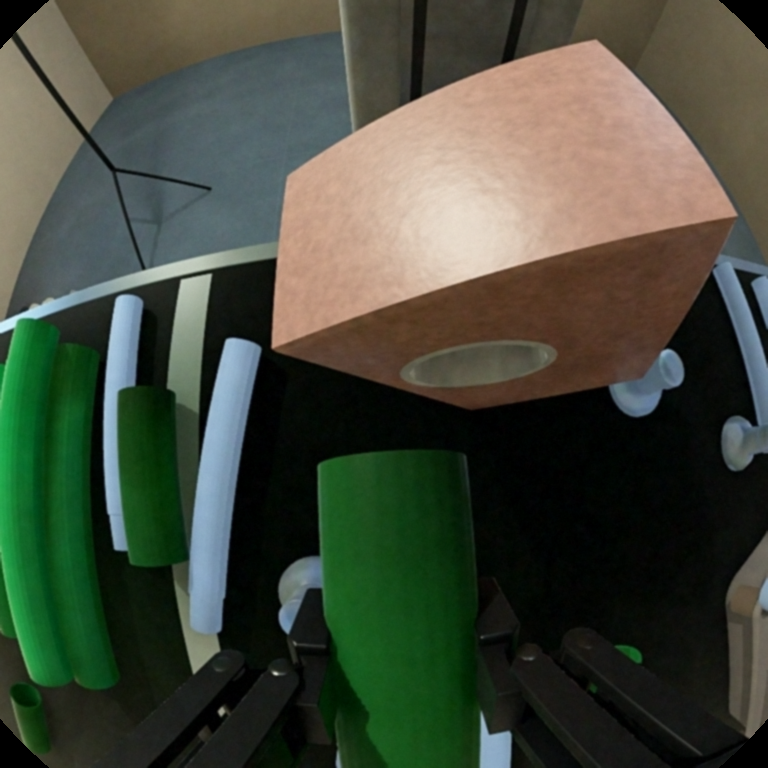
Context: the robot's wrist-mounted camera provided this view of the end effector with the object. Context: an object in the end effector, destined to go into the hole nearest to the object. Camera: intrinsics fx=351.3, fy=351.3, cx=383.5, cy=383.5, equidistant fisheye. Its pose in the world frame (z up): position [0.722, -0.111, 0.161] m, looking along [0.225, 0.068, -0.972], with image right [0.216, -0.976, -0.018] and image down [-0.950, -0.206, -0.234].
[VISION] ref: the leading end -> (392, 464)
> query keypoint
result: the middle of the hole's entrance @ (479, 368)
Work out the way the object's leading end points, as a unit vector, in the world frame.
[0.95, 0.27, -0.15]

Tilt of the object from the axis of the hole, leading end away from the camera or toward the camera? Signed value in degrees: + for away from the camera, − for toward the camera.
8

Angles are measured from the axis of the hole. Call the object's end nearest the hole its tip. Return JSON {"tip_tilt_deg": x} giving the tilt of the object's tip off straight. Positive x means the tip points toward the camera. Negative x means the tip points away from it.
{"tip_tilt_deg": -8}

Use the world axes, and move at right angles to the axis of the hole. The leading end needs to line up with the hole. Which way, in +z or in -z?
-z

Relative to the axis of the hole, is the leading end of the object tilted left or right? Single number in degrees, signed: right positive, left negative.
-1

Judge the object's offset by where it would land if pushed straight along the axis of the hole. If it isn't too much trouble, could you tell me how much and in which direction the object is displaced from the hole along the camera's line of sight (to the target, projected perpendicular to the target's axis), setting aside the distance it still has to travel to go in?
12.7 mm toward the camera

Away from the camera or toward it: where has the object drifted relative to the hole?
Toward it

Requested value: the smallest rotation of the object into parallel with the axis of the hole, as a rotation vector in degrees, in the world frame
[2, -8, 0]

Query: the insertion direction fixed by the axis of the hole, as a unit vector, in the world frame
[0.96, 0.28, 0.00]

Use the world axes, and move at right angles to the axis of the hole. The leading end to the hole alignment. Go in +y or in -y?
-y
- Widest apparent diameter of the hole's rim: 138 px
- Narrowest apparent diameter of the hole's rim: 36 px
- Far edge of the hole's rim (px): (473, 383)
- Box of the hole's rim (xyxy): [410, 344, 547, 385]
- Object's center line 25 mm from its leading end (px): (399, 585)
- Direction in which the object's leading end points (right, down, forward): [-0.06, -0.93, 0.37]
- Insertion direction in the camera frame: [-0.06, -0.97, 0.23]
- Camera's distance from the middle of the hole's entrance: 8.8 cm
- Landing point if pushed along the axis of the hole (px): (385, 363)
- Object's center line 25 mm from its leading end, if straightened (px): (399, 580)
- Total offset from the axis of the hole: 0.0250 m
